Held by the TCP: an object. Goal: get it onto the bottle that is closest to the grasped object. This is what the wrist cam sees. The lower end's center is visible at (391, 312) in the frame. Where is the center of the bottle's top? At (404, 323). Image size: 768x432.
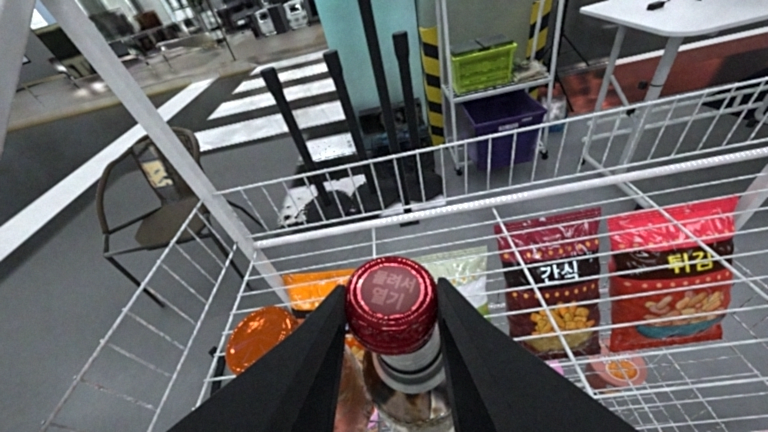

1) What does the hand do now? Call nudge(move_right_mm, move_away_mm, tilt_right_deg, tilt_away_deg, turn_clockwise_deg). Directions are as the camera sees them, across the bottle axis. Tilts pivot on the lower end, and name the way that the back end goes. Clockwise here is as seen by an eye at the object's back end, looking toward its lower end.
nudge(3.5, 4.5, -9, -2, 0)
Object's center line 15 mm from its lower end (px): (390, 289)
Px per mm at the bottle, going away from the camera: 2.0
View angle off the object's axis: 33.1°
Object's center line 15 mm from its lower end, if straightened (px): (384, 292)
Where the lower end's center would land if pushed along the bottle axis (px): (400, 334)
